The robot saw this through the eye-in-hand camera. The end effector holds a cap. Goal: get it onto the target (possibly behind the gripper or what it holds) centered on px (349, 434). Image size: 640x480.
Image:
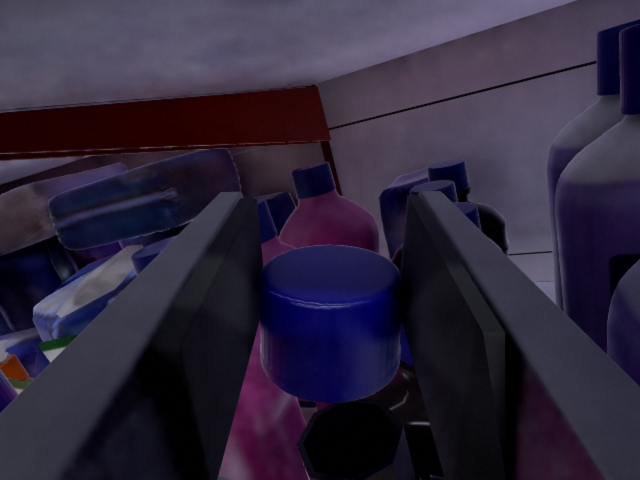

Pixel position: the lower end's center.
(329, 351)
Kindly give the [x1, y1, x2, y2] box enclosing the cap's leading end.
[260, 315, 399, 403]
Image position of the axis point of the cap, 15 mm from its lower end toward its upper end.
(329, 287)
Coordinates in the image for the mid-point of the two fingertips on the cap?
(330, 249)
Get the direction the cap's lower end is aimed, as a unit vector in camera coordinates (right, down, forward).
[0.01, 0.93, 0.36]
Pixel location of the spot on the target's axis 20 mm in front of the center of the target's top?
(325, 356)
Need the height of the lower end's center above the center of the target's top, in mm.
18 mm
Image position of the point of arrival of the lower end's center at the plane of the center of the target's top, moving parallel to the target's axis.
(350, 420)
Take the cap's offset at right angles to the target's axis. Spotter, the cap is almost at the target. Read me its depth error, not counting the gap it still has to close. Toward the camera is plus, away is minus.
-4 mm
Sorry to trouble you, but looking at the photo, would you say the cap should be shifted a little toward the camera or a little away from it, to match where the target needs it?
toward
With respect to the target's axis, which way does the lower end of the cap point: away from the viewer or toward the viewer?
Away
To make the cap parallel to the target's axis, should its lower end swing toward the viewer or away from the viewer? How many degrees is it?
Toward, 5°
